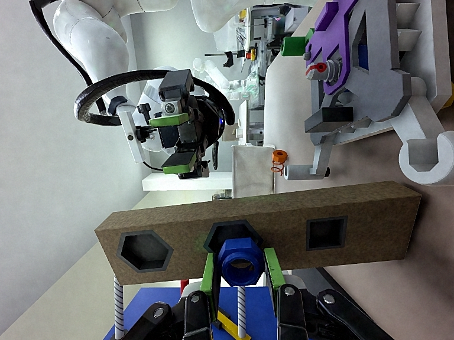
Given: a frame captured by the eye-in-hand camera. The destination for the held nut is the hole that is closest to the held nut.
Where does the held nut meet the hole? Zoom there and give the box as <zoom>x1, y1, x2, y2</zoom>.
<zoom>160, 180, 280, 300</zoom>
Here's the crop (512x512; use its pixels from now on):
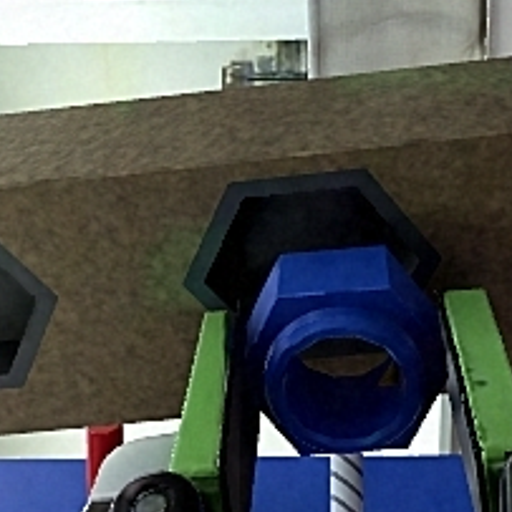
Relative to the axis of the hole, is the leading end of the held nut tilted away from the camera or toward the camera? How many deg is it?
Away, 7 degrees
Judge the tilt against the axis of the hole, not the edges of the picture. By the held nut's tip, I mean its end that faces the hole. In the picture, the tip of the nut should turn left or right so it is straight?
left
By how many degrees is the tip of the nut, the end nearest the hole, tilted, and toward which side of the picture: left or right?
2° to the right
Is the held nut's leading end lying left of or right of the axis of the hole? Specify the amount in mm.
Right, 5 mm
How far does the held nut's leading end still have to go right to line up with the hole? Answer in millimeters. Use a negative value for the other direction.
-5
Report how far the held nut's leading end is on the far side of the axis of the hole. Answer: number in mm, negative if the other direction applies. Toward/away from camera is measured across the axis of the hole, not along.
3
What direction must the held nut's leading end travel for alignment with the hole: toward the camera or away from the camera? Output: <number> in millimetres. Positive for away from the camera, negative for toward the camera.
-3
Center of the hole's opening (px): [311, 271]
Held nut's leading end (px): [341, 327]
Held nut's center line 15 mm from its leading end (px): [344, 387]
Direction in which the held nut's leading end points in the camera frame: [0.04, -0.24, 0.97]
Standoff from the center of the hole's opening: 12 mm
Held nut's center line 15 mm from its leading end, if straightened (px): [347, 395]
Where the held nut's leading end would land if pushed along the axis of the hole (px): [338, 280]
